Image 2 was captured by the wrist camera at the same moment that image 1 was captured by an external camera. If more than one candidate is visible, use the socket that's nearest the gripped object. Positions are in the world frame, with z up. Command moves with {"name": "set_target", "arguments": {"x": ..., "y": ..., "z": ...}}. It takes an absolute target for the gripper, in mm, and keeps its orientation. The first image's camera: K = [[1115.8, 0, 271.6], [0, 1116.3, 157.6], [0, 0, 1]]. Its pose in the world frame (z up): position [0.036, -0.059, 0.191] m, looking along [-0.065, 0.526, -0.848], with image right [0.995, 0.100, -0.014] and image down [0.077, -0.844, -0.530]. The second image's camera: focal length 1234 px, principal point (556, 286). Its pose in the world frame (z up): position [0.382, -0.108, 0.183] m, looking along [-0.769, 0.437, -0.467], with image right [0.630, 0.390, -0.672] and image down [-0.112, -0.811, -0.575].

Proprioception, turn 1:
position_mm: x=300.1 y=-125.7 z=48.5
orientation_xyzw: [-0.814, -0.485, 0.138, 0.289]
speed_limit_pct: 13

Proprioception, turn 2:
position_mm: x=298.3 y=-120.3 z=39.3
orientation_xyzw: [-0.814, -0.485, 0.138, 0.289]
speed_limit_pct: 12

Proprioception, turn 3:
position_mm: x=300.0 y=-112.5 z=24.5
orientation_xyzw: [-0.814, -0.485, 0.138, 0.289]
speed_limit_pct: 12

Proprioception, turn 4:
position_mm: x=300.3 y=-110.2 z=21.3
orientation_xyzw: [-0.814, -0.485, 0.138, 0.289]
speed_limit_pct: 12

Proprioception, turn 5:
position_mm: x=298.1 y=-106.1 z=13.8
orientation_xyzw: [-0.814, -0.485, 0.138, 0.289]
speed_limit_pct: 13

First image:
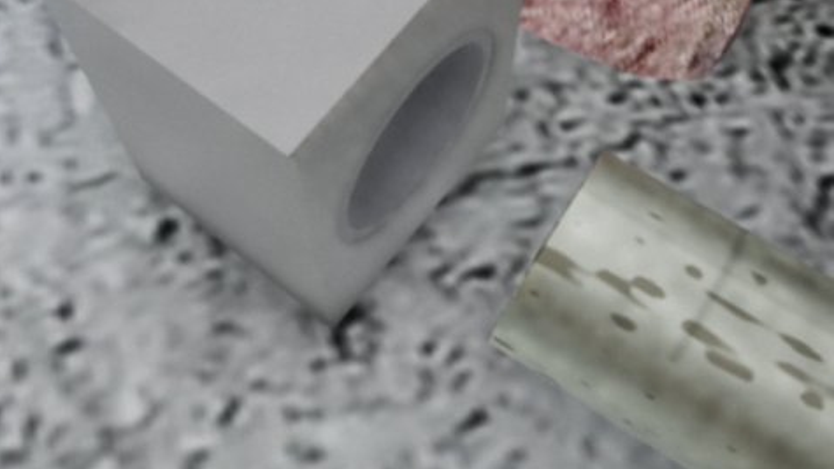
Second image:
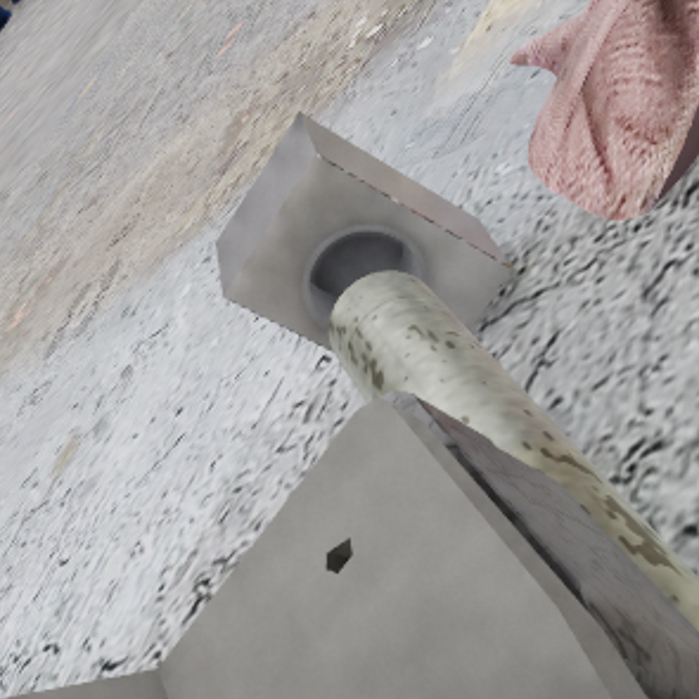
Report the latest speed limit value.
13%

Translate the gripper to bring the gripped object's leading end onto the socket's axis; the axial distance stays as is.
{"name": "set_target", "arguments": {"x": 298.6, "y": -105.3, "z": 17.1}}
